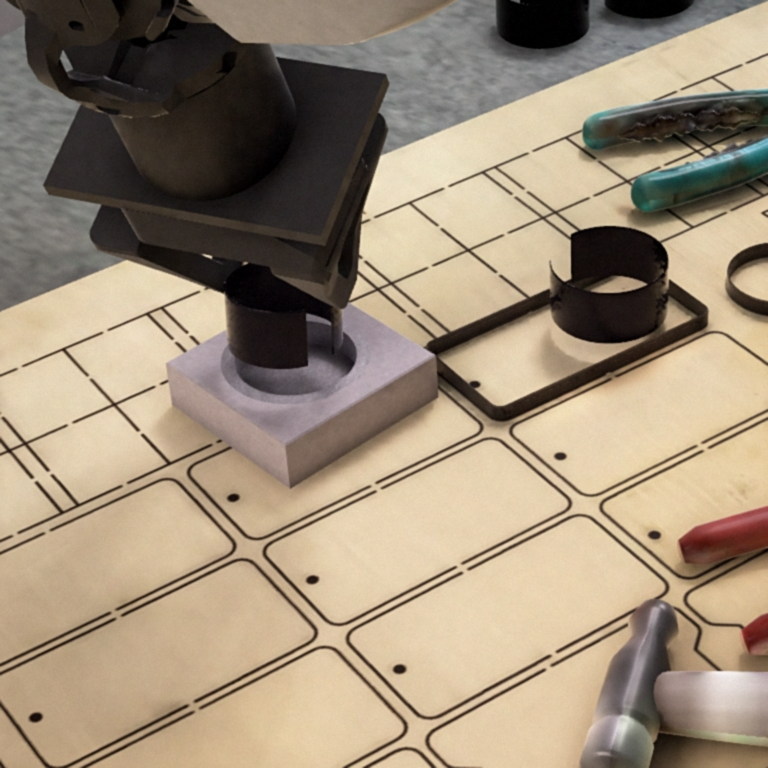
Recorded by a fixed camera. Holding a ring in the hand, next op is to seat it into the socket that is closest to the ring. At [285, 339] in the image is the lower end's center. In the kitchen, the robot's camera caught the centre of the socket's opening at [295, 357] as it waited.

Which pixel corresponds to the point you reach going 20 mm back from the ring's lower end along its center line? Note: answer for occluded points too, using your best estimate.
[283, 292]
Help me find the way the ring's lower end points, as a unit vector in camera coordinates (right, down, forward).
[0.01, 0.86, 0.52]
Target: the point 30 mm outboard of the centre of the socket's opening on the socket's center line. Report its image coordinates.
[288, 292]
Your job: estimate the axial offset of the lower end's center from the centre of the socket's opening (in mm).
10.0 mm
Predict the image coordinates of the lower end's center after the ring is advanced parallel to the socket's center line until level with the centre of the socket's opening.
[287, 360]
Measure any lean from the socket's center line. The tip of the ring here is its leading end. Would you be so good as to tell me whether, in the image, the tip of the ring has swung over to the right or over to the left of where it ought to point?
It has swung 3° over to the left.
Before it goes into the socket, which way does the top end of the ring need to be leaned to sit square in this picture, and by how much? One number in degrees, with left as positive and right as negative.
3°
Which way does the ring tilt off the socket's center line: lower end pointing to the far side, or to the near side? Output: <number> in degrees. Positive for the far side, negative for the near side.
-6
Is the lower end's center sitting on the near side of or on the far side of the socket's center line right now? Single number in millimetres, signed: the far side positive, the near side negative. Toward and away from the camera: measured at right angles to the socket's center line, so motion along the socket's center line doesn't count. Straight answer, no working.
-1.5
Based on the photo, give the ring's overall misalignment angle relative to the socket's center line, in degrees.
7°
